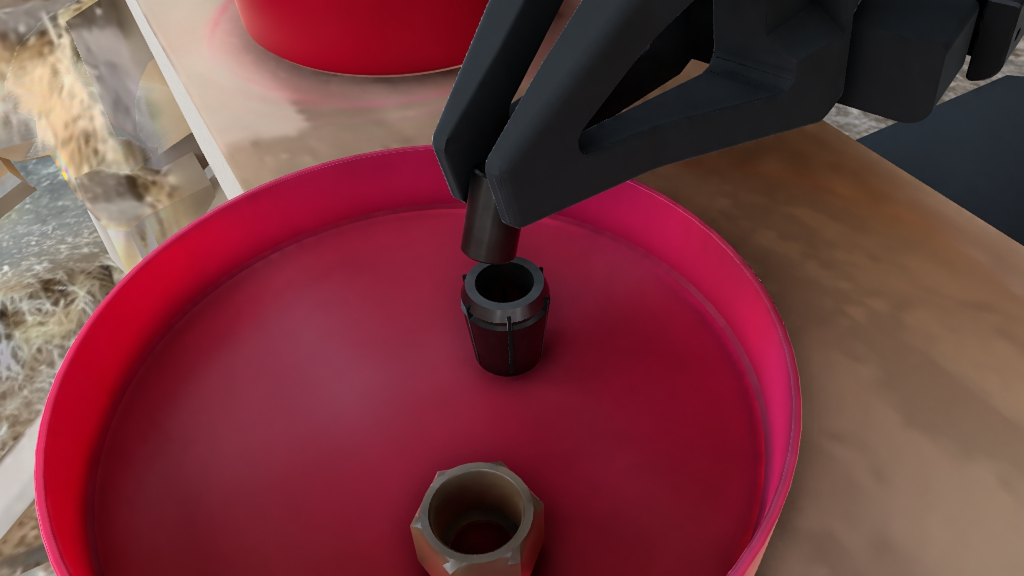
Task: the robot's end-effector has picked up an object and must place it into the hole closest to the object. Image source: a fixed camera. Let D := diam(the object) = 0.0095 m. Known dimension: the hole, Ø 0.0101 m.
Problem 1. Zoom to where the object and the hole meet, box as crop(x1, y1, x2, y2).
crop(440, 190, 590, 340)
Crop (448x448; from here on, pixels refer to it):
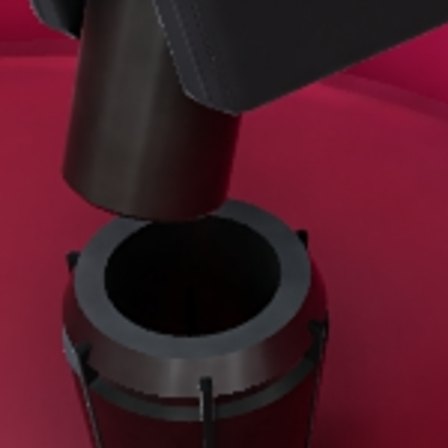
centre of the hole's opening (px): (192, 274)
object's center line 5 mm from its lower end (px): (157, 107)
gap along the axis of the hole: 0.0047 m
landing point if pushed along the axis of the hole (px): (148, 247)
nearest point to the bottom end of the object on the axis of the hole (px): (188, 214)

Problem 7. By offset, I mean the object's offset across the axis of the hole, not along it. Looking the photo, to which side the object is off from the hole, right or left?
Left

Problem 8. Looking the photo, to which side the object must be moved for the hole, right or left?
Right

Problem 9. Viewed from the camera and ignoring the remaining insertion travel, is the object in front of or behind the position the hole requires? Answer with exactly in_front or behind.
behind

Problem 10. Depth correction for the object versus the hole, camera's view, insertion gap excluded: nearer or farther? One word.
nearer

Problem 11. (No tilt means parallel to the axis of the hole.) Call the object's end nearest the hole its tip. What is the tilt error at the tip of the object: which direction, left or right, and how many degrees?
Left, 12°

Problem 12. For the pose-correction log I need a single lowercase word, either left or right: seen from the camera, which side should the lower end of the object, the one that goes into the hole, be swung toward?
right

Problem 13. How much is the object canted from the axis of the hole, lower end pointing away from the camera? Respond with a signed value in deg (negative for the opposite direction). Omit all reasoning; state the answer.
-16

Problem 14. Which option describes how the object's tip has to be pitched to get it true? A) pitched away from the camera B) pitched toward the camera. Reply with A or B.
A
